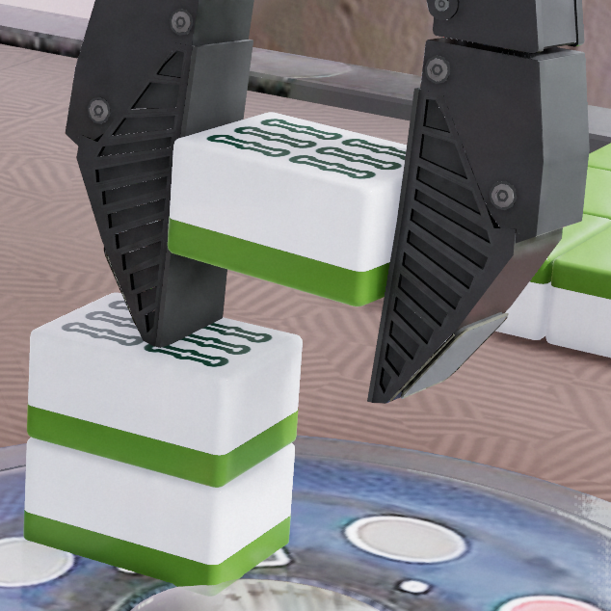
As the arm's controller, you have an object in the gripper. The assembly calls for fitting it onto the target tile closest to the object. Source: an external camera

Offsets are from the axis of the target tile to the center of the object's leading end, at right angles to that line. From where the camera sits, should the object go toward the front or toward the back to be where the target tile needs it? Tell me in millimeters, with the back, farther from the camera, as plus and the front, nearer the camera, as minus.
+9 mm
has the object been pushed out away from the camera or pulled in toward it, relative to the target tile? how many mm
pulled in toward the camera, 9 mm
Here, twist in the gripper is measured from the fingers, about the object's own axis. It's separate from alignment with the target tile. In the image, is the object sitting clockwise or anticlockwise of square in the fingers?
clockwise
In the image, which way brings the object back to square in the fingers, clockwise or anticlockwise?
anticlockwise
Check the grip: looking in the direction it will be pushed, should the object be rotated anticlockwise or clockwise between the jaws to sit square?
It should be rotated anticlockwise between the jaws.
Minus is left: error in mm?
29 mm
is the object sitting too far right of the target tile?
yes
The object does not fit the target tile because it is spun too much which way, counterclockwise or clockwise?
clockwise
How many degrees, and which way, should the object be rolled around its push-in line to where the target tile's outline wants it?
7.0° counterclockwise.
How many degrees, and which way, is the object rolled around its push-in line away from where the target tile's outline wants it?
7.0° clockwise.
